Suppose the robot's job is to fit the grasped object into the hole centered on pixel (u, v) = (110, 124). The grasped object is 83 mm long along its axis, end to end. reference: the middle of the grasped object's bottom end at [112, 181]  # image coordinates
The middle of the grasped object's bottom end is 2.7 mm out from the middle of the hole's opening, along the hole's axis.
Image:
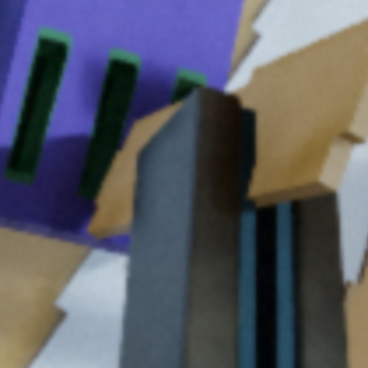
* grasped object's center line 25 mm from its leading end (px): [166, 163]
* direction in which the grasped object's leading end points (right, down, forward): [-0.46, 0.13, 0.88]
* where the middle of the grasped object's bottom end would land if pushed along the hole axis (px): [107, 181]
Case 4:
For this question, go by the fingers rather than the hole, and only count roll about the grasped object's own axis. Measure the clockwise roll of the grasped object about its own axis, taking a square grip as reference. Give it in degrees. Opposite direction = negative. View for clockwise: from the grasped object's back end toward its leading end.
+13
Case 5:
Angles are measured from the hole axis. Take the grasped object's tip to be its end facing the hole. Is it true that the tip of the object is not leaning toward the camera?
No
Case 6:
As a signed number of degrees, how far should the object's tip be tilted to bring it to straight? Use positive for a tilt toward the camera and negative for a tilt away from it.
-3°
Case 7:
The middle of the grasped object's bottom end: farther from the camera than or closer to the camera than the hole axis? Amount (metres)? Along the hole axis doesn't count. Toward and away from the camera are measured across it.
0.0027 m closer
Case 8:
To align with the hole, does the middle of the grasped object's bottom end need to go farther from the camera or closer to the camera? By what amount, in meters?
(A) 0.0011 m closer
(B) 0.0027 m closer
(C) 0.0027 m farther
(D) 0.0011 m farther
C
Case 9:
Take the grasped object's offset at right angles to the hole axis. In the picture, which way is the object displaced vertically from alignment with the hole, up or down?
Down
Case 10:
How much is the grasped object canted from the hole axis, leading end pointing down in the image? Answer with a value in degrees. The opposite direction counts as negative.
+3
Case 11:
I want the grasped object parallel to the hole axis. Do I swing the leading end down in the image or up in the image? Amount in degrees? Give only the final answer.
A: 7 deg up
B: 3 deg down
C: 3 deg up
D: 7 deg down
C
